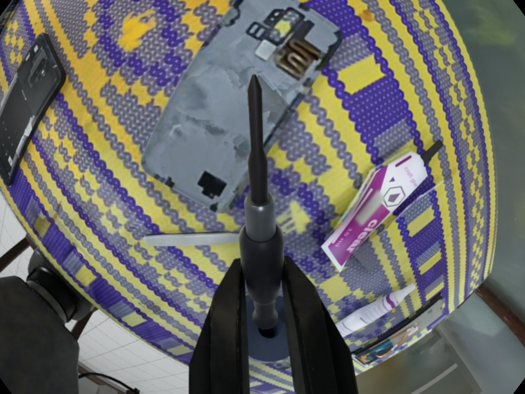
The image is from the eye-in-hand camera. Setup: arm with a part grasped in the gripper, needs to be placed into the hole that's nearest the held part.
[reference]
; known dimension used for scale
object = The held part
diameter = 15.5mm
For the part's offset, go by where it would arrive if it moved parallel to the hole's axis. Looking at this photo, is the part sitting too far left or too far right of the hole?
It's sitting too far left.
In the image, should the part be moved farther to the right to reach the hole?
Yes
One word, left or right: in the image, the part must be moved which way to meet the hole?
right
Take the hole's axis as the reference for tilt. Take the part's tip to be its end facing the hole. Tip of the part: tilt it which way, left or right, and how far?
7° to the left
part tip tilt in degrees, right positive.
7
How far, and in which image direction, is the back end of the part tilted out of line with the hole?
7° to the left
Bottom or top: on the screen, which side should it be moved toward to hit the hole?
bottom
